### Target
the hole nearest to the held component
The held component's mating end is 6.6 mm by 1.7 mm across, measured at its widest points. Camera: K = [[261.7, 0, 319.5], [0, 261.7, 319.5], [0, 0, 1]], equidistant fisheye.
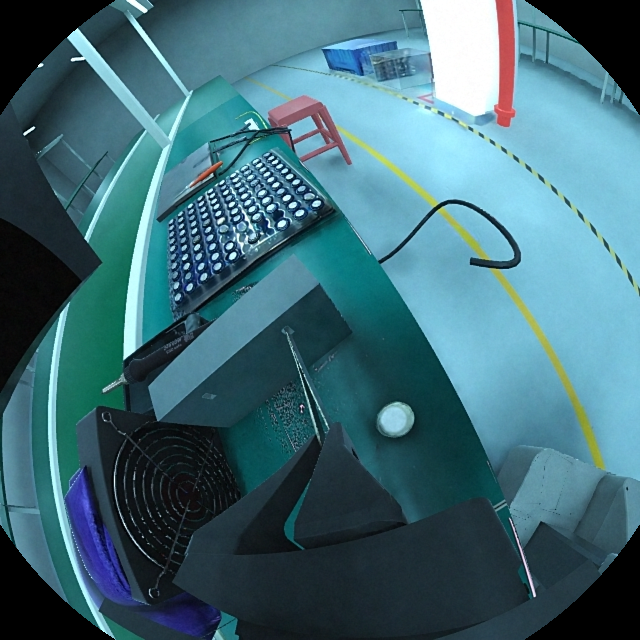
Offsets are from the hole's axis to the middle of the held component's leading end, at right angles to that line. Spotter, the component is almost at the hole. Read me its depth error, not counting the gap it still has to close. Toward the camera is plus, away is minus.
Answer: +5.0 mm
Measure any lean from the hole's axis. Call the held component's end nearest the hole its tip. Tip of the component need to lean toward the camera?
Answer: No
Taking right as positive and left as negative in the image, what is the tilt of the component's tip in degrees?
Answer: 11.8°
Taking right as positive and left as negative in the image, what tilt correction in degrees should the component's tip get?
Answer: -11.8°
